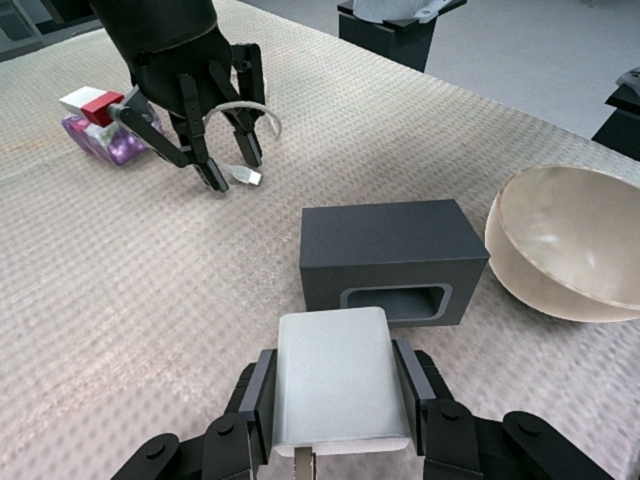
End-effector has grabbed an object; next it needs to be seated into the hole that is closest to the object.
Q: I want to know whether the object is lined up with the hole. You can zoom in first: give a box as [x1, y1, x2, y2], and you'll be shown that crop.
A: [130, 120, 490, 480]
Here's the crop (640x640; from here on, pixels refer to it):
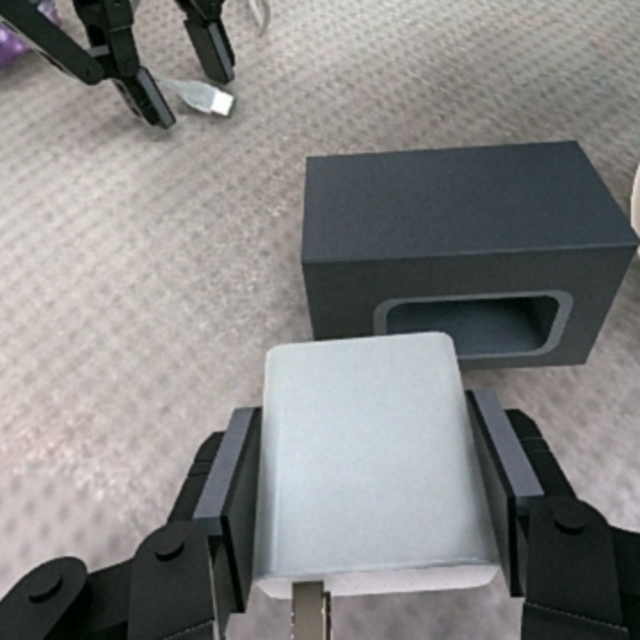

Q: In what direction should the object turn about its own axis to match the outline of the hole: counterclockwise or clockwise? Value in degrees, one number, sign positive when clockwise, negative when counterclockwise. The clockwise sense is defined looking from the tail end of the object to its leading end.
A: 2

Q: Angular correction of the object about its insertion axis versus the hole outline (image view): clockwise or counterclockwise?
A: clockwise

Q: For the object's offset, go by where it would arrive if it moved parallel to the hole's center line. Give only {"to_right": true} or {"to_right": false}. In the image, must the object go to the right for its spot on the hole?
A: {"to_right": true}

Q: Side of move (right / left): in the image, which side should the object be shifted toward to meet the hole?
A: Right

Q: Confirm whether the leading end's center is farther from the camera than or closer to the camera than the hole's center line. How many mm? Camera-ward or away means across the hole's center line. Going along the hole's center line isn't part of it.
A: Closer, 12 mm

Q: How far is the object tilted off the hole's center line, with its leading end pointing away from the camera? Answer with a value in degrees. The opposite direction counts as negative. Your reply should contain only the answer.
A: -5

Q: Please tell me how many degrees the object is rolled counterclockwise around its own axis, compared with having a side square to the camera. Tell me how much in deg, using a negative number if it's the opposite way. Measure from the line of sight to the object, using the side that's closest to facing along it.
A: 2
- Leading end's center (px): [360, 362]
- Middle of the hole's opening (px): [469, 328]
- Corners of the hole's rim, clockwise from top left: [386, 303], [563, 294], [543, 351], [386, 358]
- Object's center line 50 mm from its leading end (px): [376, 579]
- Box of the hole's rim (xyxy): [386, 294, 563, 358]
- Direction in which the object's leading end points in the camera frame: [-0.04, -0.72, 0.70]
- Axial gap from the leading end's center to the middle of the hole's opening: 15 mm
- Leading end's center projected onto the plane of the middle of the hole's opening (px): [358, 317]
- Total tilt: 5°
